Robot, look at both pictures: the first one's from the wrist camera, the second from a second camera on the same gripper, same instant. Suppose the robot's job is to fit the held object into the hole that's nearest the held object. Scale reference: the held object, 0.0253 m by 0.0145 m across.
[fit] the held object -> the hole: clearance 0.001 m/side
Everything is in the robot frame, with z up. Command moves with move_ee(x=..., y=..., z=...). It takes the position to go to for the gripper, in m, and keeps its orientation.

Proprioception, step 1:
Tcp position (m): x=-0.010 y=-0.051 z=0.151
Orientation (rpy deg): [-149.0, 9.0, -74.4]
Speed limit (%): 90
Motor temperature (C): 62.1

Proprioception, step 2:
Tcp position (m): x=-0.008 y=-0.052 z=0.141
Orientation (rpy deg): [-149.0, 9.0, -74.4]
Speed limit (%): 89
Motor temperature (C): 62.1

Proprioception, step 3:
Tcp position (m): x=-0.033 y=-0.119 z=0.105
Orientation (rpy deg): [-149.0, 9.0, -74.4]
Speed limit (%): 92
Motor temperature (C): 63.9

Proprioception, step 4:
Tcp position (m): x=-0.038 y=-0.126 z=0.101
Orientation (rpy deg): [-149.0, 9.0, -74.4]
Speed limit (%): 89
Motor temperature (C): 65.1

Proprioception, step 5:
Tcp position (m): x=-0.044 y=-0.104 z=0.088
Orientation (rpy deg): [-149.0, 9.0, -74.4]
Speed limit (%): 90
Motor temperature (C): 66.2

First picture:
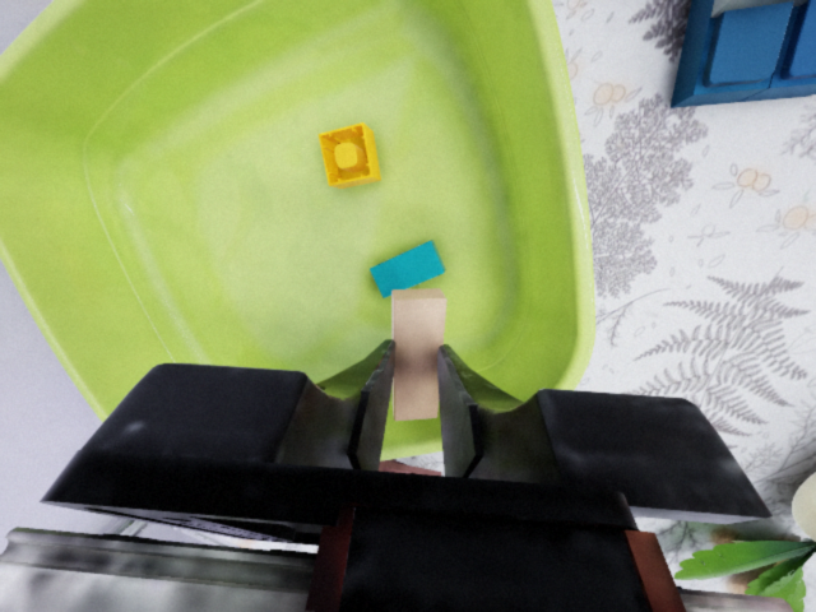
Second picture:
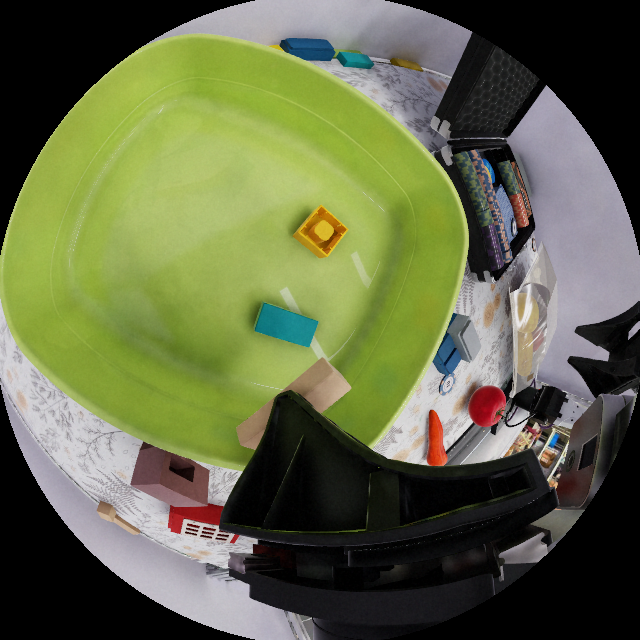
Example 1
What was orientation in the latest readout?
[-149.0, 9.0, -74.4]

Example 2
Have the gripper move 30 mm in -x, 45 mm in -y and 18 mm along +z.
move_ee(x=-0.074, y=-0.149, z=0.106)
